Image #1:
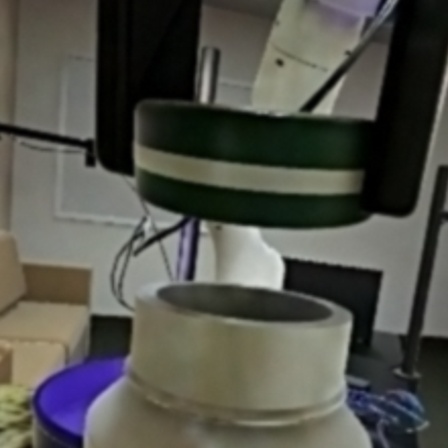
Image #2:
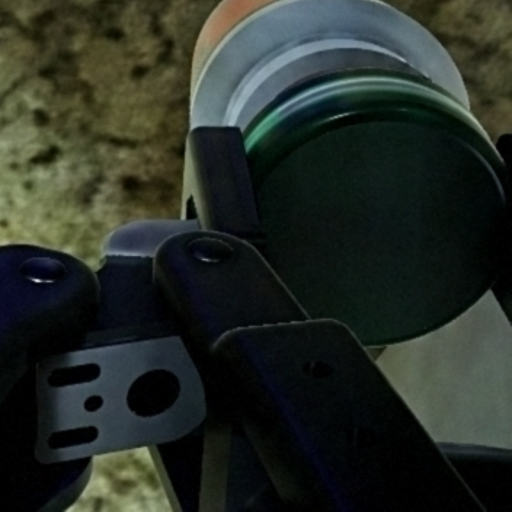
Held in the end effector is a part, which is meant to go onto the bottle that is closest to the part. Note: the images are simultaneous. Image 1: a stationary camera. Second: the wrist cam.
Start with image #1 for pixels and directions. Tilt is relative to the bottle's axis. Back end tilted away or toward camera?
toward

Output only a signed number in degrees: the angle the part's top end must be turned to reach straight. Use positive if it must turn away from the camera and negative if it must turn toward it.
14
